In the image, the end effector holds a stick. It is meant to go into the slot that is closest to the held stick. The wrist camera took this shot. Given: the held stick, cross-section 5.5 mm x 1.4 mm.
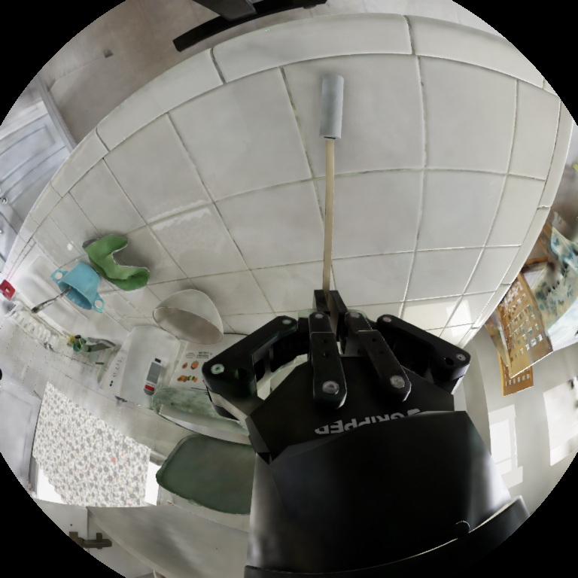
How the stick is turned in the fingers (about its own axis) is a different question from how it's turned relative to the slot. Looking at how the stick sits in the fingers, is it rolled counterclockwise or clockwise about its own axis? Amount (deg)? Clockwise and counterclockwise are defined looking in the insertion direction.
Can't tell exactly from this view: somewhere between 41.0° clockwise and 16.0° counterclockwise. A closer look or another angle would help.

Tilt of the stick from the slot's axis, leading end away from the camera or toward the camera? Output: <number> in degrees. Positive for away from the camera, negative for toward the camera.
2.1

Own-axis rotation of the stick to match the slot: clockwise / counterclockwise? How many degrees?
Unclear from this view: somewhere between 18.0° clockwise and 39.0° counterclockwise. I'd look again from closer, or from another side.

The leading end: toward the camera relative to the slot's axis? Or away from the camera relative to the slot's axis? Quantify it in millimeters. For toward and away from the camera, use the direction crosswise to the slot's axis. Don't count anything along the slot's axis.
Hard to tell from this view: somewhere between 8.0 mm toward and 4.0 mm away. A closer look or another angle would help.

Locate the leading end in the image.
[329, 140]

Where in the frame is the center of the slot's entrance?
[329, 137]

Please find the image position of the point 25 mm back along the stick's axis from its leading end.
[329, 175]

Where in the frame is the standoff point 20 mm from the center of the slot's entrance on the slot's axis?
[327, 164]

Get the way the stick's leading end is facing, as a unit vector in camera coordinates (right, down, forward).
[0.00, -0.94, -0.35]

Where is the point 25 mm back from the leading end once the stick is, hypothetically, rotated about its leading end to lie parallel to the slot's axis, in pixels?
[326, 175]

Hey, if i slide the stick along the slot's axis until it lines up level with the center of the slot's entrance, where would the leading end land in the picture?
[329, 136]
